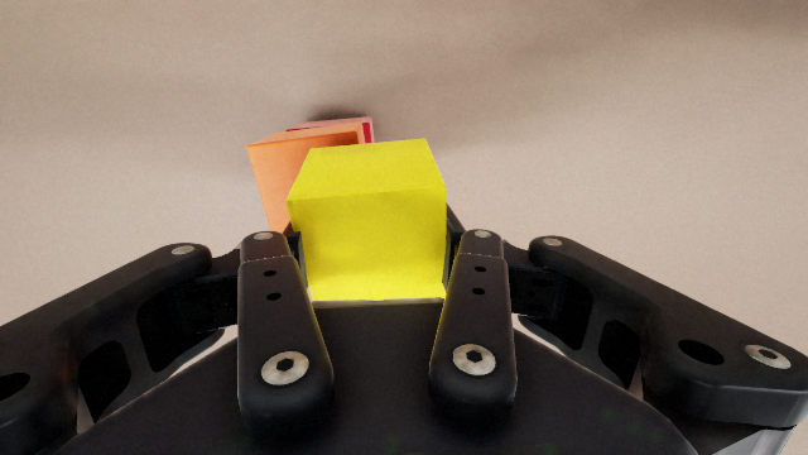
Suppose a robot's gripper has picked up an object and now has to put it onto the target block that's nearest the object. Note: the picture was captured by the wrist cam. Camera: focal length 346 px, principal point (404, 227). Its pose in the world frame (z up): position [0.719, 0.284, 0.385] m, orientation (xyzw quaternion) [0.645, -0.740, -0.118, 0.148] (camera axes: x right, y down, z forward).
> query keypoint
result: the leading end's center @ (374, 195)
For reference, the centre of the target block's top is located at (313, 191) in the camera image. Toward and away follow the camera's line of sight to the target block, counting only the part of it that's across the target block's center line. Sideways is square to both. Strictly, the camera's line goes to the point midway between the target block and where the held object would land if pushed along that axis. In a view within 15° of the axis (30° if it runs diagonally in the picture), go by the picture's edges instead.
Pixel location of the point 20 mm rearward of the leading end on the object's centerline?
(374, 216)

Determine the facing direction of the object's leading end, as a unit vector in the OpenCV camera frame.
[-0.07, -0.52, 0.85]

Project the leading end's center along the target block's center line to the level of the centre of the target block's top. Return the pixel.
(374, 191)

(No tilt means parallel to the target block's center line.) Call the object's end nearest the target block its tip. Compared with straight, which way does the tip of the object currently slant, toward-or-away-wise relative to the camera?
Toward the camera

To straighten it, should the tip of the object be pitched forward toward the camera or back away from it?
The tip should be pitched back away from the camera.

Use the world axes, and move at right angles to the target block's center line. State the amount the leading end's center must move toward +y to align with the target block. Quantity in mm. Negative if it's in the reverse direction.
+28.3

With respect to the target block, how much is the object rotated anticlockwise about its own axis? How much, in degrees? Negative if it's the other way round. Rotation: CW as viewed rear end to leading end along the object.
-3

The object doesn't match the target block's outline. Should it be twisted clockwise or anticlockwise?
anticlockwise

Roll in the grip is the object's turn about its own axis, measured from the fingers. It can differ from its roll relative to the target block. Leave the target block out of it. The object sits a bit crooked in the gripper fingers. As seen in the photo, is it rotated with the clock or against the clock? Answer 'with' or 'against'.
against

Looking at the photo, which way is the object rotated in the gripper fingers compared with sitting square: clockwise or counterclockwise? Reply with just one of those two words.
counterclockwise

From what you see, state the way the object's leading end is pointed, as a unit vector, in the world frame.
[0.17, -0.01, -0.99]

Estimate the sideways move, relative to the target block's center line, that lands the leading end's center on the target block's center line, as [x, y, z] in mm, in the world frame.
[3.9, 28.3, 0.0]

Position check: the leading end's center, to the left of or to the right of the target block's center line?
right

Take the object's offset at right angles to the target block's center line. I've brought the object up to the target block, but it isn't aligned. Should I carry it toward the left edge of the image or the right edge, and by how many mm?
The left edge, 26.7 mm
